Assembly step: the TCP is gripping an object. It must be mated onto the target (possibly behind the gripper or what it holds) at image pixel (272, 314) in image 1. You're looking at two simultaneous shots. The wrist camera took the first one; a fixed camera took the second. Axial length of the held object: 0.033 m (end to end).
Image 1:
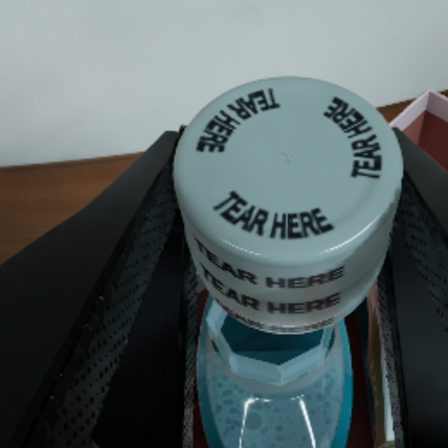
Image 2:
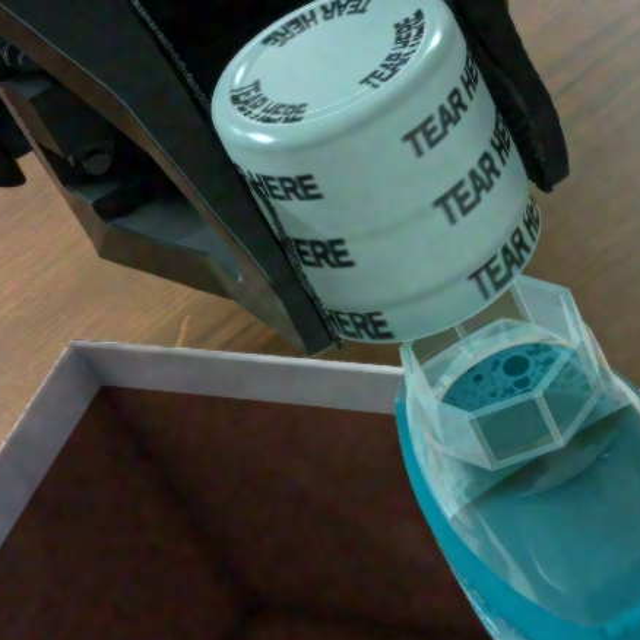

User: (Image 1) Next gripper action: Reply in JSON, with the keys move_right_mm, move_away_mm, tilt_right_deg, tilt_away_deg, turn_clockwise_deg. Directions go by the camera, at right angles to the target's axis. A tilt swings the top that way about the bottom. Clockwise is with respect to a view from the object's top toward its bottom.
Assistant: {"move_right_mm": -3.2, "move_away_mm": -3.2, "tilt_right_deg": 1, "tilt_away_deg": 6, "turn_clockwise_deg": 0}
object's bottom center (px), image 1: (289, 253)
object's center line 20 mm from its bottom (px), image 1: (288, 201)
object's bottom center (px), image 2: (425, 262)
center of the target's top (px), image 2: (488, 343)
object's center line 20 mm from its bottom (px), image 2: (366, 139)
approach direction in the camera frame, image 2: [0.34, 0.65, 0.68]
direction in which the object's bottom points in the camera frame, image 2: [0.36, 0.71, 0.60]
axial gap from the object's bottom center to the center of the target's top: 21.1 mm
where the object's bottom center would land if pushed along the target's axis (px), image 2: (477, 369)
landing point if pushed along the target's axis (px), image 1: (288, 300)
